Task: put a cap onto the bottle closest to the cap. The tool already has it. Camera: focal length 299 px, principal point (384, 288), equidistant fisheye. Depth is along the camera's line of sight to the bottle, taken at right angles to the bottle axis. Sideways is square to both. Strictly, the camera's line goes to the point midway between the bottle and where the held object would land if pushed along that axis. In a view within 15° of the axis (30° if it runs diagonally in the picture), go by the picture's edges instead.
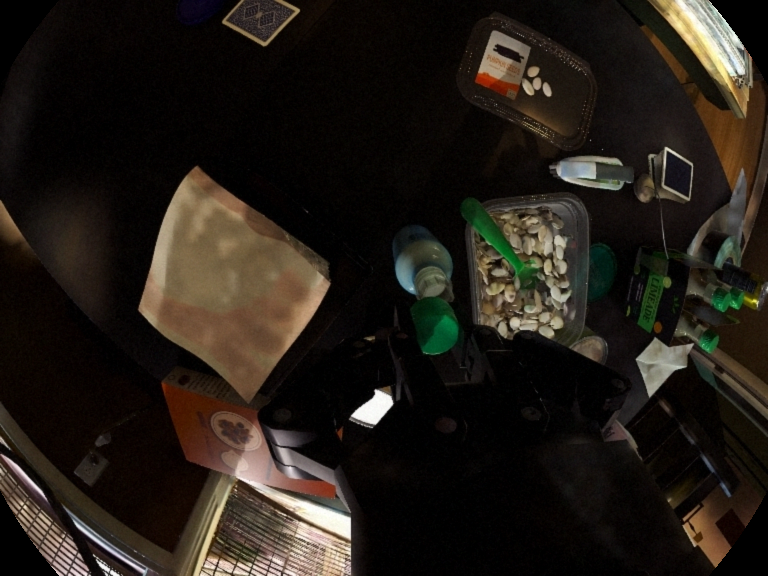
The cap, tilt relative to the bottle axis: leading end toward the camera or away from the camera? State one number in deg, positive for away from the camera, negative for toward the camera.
-5
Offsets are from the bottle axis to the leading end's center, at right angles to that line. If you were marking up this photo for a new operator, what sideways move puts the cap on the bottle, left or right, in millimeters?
Right, 8 mm
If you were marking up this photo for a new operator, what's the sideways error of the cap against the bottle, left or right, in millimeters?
Left, 8 mm
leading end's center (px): (429, 316)
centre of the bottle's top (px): (438, 298)
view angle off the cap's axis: 32°
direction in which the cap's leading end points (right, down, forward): [-0.04, -0.41, 0.91]
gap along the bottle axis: 21 mm
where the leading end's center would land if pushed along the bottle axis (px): (425, 301)
